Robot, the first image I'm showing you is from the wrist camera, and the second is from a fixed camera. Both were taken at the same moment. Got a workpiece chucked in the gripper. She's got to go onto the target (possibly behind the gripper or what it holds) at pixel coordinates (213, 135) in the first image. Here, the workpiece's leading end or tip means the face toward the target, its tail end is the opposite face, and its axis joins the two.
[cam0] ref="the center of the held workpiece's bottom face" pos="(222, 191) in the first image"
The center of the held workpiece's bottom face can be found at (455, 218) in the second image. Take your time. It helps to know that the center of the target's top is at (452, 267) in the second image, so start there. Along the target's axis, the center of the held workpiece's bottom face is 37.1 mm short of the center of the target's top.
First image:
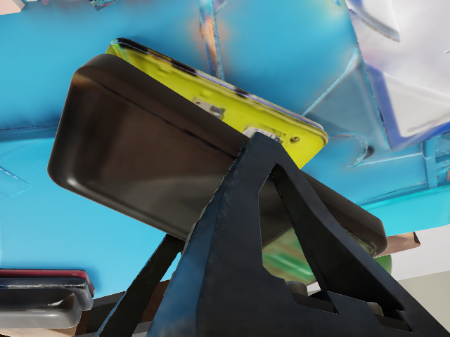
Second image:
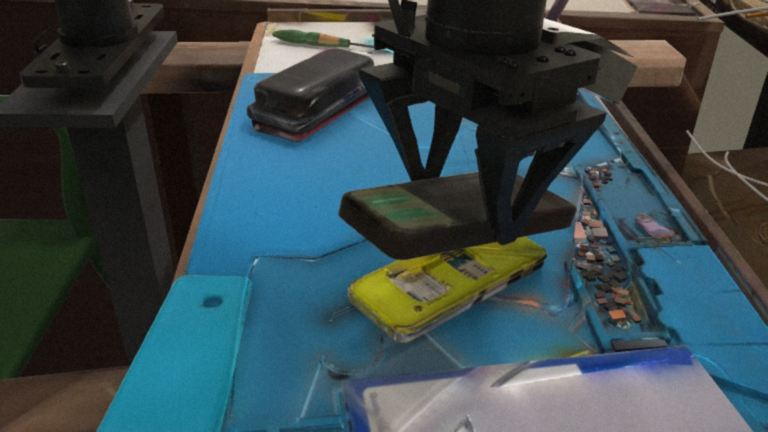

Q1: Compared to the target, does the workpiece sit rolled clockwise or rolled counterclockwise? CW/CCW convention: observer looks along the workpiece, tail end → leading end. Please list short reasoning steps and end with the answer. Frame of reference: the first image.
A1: Across its leading end, its midline runs from (73, 110) to (334, 252)
Matched to the target, that would run from (70, 119) to (342, 248)
So it's rolled about 4° clockwise
Answer: clockwise
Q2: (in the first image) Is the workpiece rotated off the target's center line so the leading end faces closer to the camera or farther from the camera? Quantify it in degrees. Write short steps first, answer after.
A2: If it were straight, the workpiece would be seen about 53° from end-on
It's seen about 49° from end-on
Its tail end leans 53 - 49 = 4° closer to the camera, so its leading end points farther from the camera
Answer: 4 deg farther
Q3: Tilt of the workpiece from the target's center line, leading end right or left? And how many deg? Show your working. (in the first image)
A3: Leading end at (222, 191)
10 mm back along its center line: (218, 208)
If it were straight, that would be at (223, 210)
The difference has a component of 4.8 px left
At about 2.38 px/mm, that's 4.8 / 2.38 = 2.0 mm
Its tail end leans asin(2.0 / 10) = 12° that way, so its leading end points right
Answer: 12 deg right
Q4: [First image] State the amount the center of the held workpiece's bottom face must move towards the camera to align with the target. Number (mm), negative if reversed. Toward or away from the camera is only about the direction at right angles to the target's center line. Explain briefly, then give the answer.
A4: The first image: leading end at (222, 191), target at (213, 135)
The second image: leading end at (455, 218), target at (452, 267)
Let g be the gap along the axis, d the offset away from the first image's camera, and s the offset to the right in the first image
s ≈ 2.6 mm
In the first image it looks 24.8 mm out along the axis: 0.68 g + 0.74 d - 0.01 s = 24.8
In the second image it looks -0.3 mm across the axis (right is positive): -0.97 d - 0.24 s = -0.3
Solving: g = 36.9 mm, d = -0.3 mm
Answer: -0.3
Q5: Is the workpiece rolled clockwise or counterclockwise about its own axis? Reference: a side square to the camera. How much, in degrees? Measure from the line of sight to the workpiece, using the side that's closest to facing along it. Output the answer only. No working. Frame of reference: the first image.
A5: 25 deg clockwise
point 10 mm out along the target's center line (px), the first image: (213, 148)
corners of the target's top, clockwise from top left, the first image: (108, 41), (334, 136), (276, 192), (82, 133)
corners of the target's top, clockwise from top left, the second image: (345, 283), (488, 214), (551, 251), (406, 333)
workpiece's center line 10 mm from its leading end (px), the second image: (459, 202)
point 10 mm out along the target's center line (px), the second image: (453, 253)
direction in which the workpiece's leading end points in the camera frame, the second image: [-0.16, 0.90, 0.40]
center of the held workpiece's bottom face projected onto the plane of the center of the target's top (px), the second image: (451, 269)
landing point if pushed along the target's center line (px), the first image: (218, 134)
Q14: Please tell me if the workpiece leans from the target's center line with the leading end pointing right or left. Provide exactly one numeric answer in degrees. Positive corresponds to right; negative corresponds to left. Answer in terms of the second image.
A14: -7
